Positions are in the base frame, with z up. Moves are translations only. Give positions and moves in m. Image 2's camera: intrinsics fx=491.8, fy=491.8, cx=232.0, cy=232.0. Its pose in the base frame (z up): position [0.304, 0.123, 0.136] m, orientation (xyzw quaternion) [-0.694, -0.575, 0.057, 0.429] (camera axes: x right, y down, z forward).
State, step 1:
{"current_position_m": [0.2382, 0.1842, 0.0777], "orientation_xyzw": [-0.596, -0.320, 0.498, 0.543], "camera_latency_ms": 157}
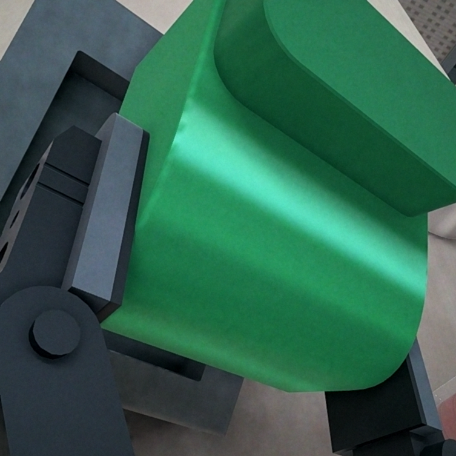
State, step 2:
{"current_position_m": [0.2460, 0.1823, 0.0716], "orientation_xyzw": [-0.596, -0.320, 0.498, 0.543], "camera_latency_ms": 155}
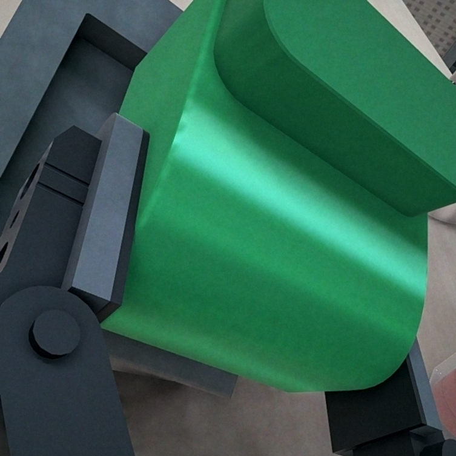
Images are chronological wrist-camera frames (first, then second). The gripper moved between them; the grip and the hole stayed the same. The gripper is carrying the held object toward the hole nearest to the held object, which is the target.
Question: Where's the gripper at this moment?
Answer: [0.2460, 0.1823, 0.0716]
